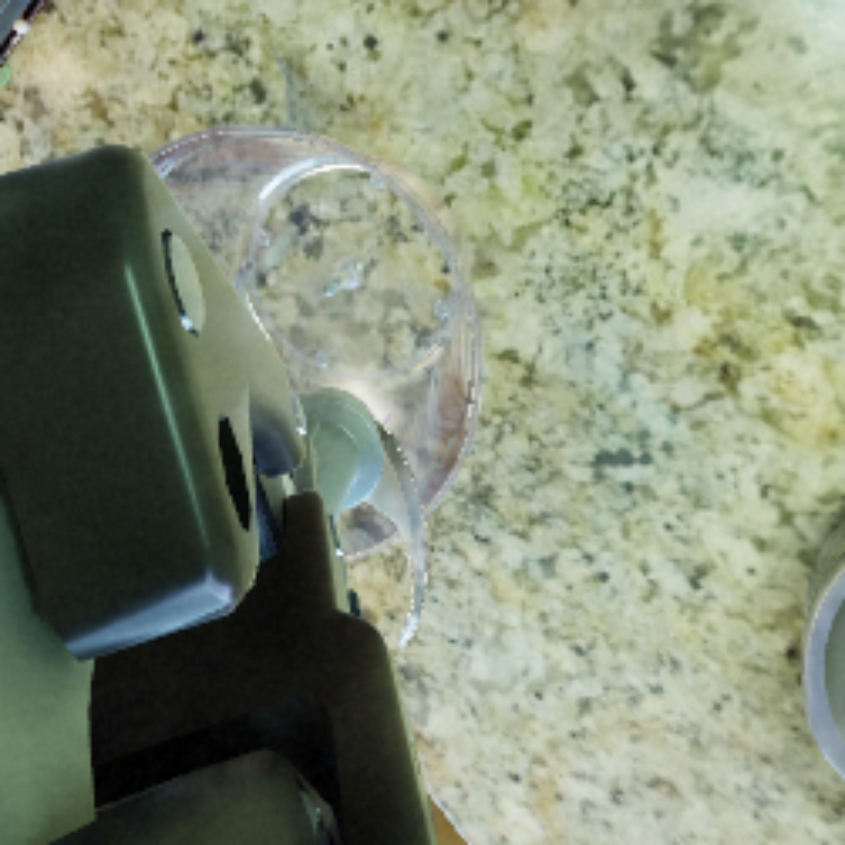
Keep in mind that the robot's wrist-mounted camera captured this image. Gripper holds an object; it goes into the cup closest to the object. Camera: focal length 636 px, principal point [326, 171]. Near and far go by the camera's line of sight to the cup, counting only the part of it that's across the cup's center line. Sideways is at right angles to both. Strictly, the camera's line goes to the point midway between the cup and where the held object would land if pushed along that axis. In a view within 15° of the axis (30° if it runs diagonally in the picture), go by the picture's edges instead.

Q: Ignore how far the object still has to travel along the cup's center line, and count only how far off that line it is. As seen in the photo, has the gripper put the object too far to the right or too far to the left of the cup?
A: It has put it too far to the right.
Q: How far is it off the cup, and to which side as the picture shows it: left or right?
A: 32.8 mm to the right
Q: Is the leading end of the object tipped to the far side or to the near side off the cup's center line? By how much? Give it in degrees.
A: Far side, 7°
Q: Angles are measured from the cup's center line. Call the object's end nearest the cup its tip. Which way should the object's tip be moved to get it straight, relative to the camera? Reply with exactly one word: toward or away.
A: toward
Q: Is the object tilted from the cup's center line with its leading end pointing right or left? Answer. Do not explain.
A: Left
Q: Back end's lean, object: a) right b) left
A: a
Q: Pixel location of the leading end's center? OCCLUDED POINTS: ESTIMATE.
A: [333, 436]
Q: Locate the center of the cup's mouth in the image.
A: [252, 348]
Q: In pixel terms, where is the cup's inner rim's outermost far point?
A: [135, 479]
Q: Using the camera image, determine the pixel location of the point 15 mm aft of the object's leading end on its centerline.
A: [321, 463]
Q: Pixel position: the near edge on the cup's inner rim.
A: [394, 190]
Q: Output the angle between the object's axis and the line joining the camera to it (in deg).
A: 27°
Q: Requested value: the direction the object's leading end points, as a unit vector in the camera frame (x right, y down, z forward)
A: [0.20, -0.03, 0.98]
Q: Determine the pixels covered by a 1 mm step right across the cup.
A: 3.3
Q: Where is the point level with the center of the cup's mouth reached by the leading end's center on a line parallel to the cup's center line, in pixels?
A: [352, 408]
